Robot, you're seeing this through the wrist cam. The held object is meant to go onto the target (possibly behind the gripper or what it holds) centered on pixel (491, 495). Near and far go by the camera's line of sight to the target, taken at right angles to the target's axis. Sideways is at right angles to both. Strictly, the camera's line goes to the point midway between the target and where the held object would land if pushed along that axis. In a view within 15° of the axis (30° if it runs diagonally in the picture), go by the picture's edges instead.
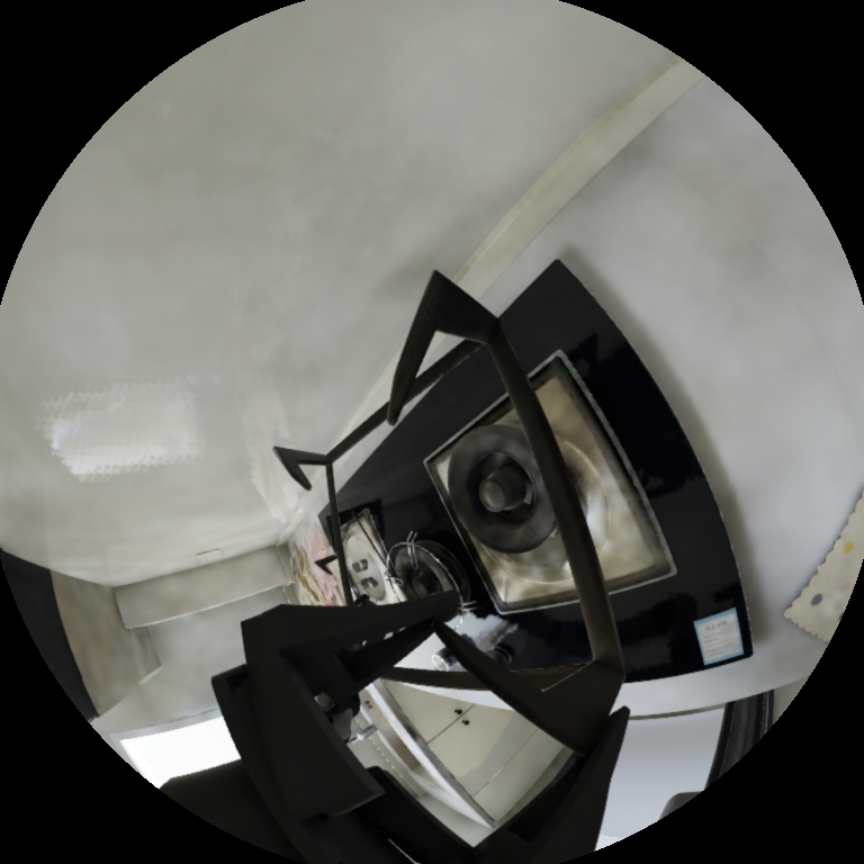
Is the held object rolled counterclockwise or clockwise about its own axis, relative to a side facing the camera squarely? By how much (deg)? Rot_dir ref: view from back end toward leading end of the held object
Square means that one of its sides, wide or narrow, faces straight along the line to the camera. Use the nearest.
11° counterclockwise

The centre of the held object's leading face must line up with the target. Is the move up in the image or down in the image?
Up

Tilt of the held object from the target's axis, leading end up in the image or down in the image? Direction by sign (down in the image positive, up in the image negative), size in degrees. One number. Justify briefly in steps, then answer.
Leading end at (417, 537)
50 mm back along its center line: (356, 540)
If it were straight, that would be at (355, 565)
The difference has a component of 21.9 px up in the image
At about 1.69 px/mm, that's 21.9 / 1.69 = 13.0 mm
Its back end leans asin(13.0 / 50) = 15° that way, so its leading end points down in the image
Final answer: +15

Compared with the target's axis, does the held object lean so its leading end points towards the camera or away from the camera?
Away

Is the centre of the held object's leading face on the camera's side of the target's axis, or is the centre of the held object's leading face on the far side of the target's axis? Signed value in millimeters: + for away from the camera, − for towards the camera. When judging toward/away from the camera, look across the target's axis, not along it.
-5.8

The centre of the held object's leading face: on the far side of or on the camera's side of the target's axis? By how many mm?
5.8 mm to the camera's side

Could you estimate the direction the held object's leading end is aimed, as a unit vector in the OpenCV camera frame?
[0.68, 0.18, 0.71]

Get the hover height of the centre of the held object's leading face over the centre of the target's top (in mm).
95.2

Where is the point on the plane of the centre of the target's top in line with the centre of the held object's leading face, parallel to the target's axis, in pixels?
(497, 496)
